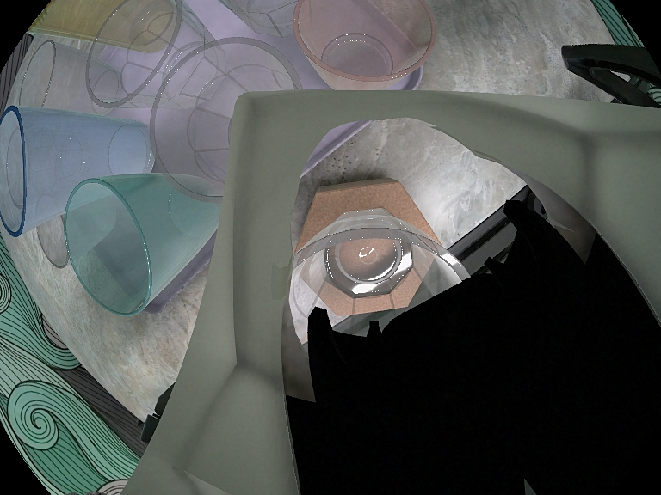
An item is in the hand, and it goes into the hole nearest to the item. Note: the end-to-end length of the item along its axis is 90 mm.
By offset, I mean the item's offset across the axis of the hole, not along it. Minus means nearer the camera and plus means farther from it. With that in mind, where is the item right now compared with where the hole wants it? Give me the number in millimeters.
-4 mm
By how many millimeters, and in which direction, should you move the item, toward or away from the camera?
4 mm away from the camera
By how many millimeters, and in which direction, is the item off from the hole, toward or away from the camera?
4 mm toward the camera
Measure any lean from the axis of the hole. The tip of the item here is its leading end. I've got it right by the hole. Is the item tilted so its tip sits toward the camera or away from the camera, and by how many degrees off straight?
Tip away from the camera, 2°
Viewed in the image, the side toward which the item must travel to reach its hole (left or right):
Left
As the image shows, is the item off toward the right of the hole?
Yes
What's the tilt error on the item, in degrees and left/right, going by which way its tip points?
4° right
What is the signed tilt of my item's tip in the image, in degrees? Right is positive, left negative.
4°
